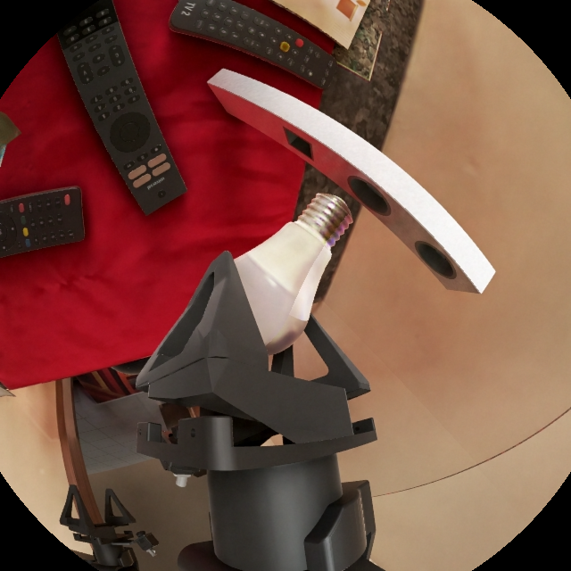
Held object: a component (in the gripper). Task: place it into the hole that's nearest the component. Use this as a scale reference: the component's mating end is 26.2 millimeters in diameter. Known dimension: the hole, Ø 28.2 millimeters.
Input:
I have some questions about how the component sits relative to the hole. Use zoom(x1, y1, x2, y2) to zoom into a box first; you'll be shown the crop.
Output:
zoom(190, 150, 440, 400)
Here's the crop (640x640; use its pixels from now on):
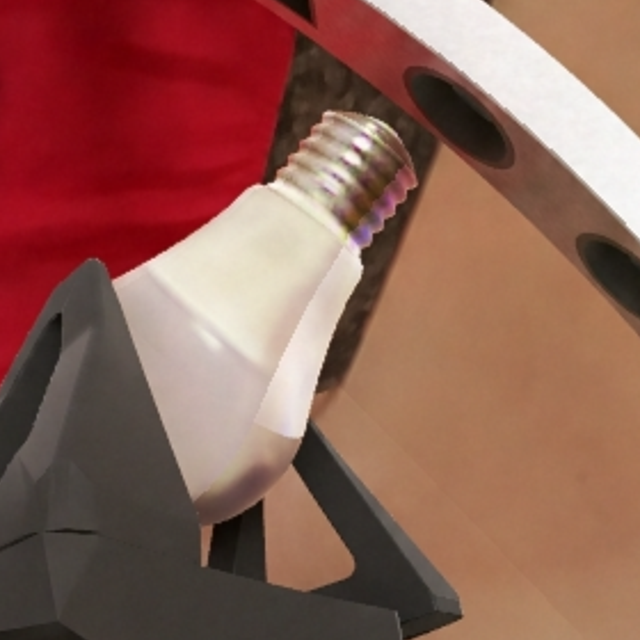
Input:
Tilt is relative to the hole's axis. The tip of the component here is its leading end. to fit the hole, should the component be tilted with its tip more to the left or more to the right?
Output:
right
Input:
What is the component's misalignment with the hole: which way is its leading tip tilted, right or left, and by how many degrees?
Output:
Left, 3.9 degrees
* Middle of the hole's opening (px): (458, 118)
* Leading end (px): (385, 130)
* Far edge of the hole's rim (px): (443, 131)
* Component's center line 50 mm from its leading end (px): (249, 303)
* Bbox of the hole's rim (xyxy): [411, 74, 506, 161]
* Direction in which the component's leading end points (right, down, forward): [0.61, -0.78, -0.14]
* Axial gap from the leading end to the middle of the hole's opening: 14.9 mm
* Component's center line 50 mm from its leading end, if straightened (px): (237, 293)
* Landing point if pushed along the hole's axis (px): (426, 86)
